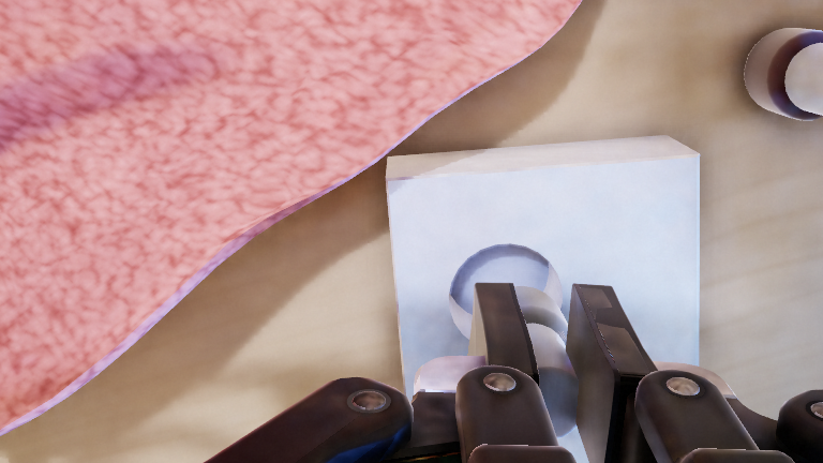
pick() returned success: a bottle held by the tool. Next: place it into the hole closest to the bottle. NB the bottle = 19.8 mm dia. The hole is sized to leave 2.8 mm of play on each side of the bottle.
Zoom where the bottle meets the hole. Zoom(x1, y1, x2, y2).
zoom(390, 203, 650, 463)
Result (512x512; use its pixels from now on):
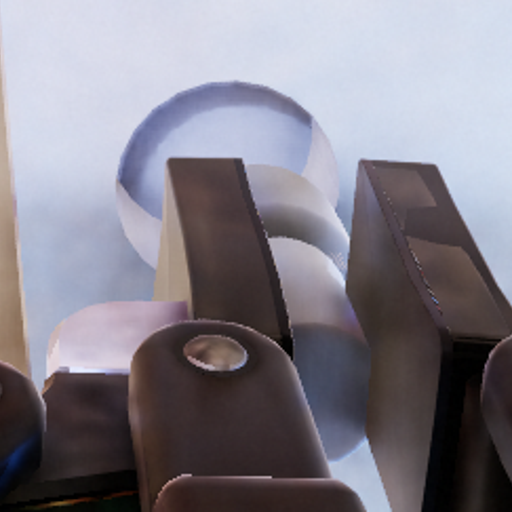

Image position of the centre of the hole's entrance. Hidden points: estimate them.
[227, 188]

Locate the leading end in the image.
[252, 243]

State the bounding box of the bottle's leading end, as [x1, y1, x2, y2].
[164, 159, 339, 326]

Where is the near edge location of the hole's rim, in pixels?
[193, 86]

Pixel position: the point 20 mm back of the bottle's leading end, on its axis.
[276, 309]

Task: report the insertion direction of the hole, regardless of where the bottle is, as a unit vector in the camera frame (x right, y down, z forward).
[-0.01, -0.26, 0.97]

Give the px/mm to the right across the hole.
8.8

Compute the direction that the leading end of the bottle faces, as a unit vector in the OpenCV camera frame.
[-0.01, -0.23, 0.97]

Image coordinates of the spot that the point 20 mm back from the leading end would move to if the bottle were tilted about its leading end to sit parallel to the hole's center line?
[276, 313]

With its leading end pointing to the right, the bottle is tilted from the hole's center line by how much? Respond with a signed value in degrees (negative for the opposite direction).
-0.4

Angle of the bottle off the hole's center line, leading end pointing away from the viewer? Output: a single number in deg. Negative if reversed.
+1.4

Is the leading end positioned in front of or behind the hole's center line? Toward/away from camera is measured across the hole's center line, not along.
behind
